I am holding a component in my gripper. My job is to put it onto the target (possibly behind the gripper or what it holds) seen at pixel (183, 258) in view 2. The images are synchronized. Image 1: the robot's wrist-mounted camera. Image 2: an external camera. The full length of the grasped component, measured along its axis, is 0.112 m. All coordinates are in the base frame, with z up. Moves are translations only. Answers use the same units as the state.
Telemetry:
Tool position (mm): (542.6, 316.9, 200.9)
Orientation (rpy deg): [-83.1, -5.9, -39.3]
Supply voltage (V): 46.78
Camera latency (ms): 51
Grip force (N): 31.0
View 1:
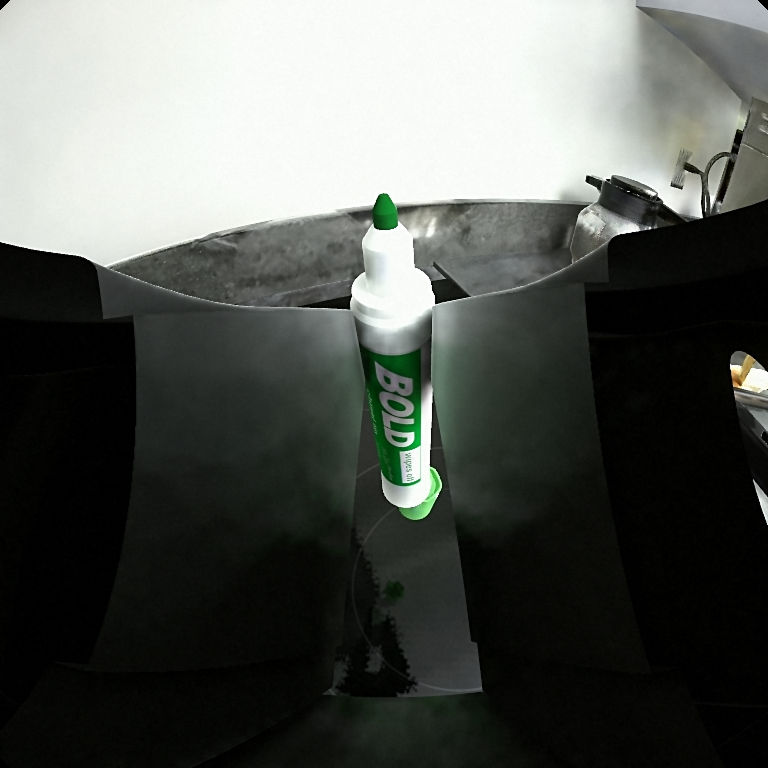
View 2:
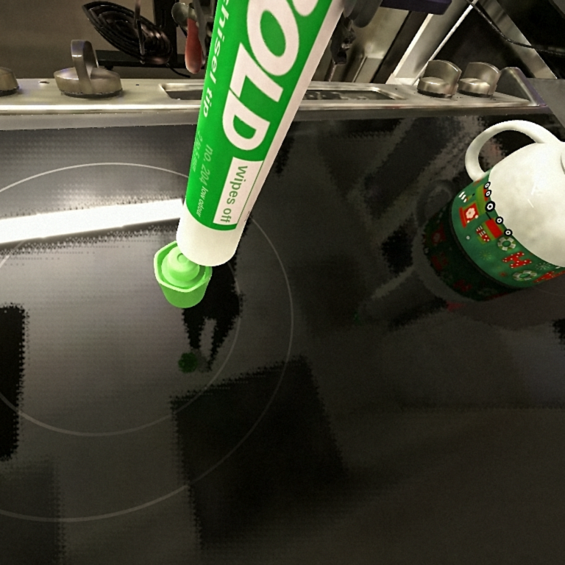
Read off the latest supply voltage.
46.78 V
